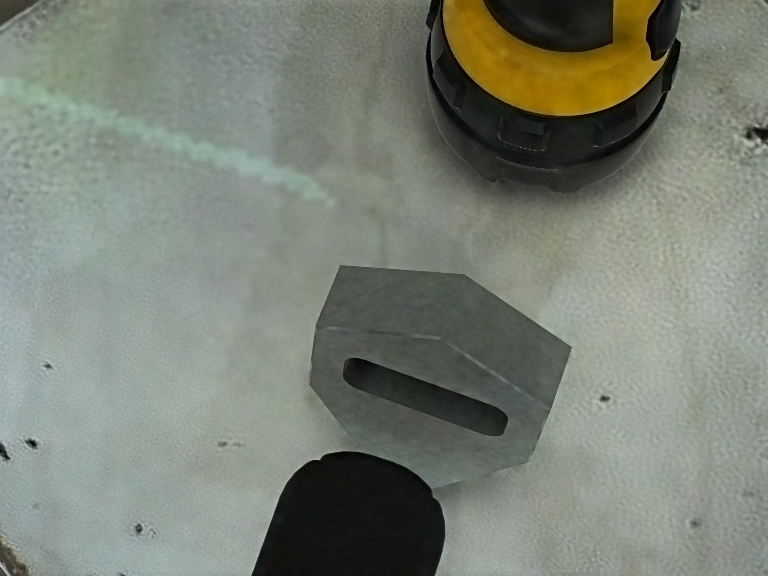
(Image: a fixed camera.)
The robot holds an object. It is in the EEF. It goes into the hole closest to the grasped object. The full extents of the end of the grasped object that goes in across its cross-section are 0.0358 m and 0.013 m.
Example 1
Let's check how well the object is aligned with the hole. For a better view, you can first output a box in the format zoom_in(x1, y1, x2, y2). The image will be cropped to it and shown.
zoom_in(190, 196, 570, 576)
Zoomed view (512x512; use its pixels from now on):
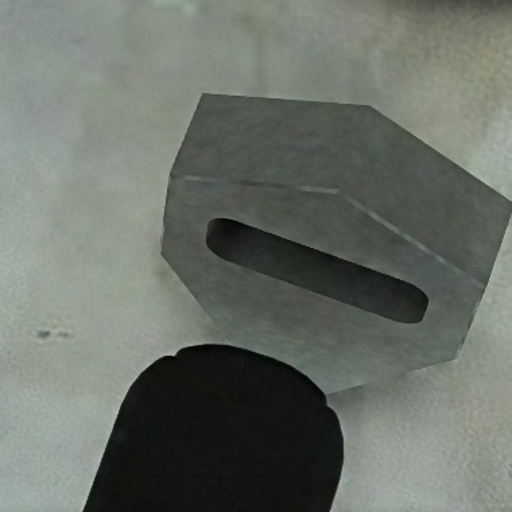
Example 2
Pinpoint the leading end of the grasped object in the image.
(257, 361)
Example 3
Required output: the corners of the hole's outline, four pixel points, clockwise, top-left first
(210, 211), (433, 291), (419, 329), (203, 252)
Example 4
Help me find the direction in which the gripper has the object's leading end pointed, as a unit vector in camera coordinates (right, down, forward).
[0.29, -0.82, 0.50]
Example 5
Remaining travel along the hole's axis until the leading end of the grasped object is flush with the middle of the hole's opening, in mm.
17.9 mm
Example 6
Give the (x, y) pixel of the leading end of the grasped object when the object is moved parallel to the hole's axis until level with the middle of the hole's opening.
(291, 271)
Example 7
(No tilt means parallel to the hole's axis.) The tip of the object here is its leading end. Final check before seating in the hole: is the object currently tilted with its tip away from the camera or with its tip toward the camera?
It is tilted with its tip 4° away from the camera.
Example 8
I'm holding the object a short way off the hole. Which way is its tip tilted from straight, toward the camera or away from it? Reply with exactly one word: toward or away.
away
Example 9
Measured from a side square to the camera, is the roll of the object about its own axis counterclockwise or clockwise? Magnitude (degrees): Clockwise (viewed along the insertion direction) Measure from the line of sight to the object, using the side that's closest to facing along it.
2° counterclockwise
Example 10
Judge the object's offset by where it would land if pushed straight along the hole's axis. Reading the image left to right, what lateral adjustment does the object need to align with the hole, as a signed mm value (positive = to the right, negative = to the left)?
+3.9 mm
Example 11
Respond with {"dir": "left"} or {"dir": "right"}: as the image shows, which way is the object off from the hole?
{"dir": "left"}
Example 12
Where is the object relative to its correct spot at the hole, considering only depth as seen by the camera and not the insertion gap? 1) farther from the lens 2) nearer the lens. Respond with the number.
1
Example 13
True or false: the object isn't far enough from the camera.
False
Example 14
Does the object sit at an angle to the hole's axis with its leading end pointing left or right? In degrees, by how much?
2° left
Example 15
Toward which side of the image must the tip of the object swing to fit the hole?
Right
